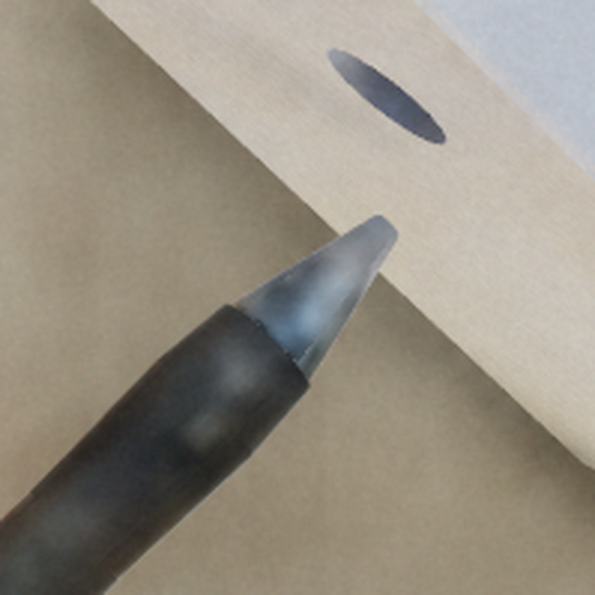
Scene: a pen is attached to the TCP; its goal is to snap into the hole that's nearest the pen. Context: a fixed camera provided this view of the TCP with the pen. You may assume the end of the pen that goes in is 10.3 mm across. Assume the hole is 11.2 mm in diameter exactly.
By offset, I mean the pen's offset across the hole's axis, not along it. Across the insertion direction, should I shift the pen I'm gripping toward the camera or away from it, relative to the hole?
I should shift it toward the camera.
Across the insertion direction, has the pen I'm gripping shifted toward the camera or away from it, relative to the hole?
It has shifted away from the camera.
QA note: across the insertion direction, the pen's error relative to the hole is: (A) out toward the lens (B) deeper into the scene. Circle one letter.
B
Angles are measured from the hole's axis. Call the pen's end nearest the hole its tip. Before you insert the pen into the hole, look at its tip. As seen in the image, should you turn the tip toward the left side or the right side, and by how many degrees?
The left side, 6 degrees
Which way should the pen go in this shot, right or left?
It should go left.
